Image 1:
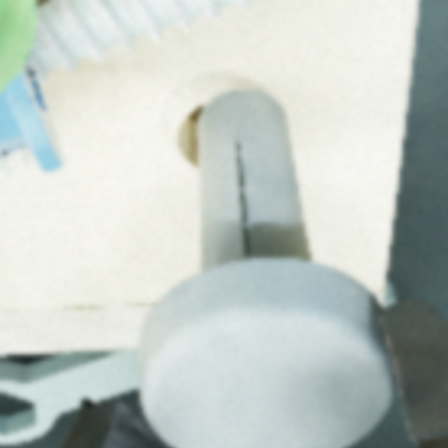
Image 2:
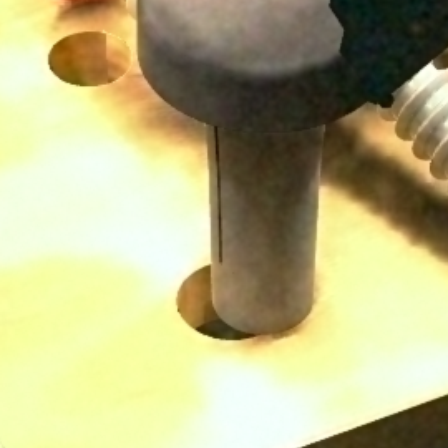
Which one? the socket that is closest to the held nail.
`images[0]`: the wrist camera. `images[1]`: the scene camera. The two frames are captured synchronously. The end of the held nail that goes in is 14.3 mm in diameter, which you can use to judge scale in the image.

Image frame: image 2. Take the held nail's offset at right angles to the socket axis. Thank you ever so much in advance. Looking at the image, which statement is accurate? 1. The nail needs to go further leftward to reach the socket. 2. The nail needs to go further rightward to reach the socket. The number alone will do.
1

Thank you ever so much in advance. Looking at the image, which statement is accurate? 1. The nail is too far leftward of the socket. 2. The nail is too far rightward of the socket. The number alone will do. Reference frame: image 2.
2

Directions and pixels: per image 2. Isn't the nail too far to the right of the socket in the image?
Yes

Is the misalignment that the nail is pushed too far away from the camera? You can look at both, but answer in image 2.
No
